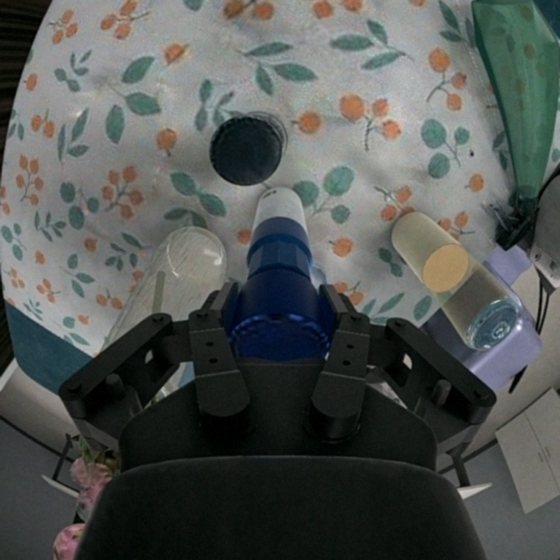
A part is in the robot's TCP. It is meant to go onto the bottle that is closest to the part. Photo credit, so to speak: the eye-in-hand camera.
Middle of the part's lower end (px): (278, 302)
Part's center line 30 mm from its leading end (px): (278, 343)
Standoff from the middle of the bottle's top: 9 mm

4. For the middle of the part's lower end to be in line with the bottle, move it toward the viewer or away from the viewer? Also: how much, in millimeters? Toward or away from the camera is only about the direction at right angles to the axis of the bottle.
0 mm
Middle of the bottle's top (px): (278, 292)
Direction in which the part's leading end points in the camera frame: [0.00, -0.60, 0.80]
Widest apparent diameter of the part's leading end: 81 px
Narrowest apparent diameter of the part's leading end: 61 px

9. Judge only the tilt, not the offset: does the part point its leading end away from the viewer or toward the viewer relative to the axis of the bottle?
Toward

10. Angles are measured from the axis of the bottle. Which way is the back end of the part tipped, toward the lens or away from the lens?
Away from the lens
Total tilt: 3.9 degrees
